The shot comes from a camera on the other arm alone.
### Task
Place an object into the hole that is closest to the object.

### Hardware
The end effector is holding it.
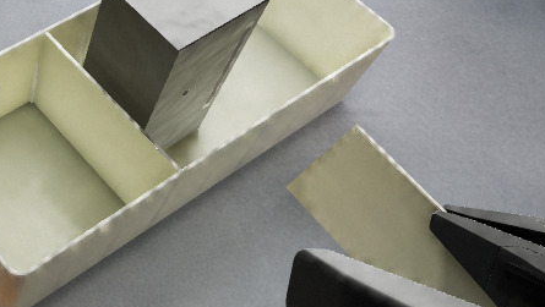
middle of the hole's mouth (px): [226, 68]
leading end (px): [318, 157]
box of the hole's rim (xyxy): [204, 25, 251, 105]
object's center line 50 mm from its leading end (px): [390, 230]
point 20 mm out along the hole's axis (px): [252, 92]
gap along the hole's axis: 68 mm
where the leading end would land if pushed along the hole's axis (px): [227, 72]

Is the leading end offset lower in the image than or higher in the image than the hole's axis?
lower

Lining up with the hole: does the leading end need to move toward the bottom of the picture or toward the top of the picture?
up

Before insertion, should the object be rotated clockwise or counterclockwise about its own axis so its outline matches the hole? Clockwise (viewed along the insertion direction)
counterclockwise

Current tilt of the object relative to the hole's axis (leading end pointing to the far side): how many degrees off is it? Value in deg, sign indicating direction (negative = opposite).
-4

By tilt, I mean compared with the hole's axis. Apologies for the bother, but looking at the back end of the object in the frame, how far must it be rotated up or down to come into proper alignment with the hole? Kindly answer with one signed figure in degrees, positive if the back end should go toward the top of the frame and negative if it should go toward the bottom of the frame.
+3°

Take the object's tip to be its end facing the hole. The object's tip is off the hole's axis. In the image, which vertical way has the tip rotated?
Up

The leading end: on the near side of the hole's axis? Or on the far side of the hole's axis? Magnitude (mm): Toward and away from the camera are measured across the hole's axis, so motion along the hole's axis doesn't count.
Can't tell exactly from this view: probably between 3 mm to the far side and 14 mm to the far side. A closer look or another angle would help.
